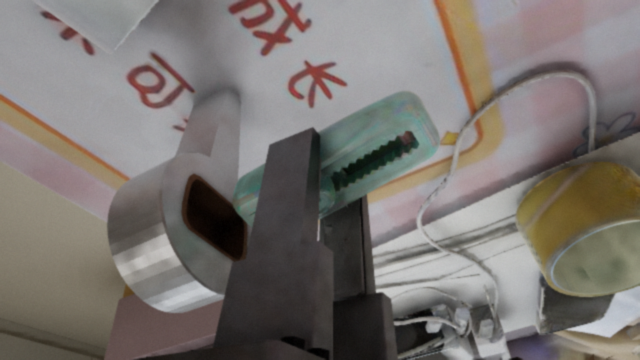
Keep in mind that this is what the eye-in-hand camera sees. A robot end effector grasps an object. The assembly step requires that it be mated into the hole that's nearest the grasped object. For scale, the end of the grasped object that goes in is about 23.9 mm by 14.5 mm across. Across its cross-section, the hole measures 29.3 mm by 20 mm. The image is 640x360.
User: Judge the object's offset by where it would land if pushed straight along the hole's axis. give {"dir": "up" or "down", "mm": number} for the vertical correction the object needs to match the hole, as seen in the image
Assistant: {"dir": "up", "mm": 2.3}
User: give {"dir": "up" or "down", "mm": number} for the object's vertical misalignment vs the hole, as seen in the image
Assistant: {"dir": "down", "mm": 2.3}
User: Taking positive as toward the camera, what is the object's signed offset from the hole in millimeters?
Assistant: -6.4 mm
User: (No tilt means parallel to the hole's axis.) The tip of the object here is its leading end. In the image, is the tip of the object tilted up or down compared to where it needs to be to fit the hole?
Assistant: down
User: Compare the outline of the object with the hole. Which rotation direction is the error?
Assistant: Clockwise
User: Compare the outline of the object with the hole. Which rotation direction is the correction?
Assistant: Counterclockwise
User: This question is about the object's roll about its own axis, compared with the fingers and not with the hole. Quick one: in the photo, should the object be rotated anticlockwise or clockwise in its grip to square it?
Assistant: It should be rotated anticlockwise in its grip.
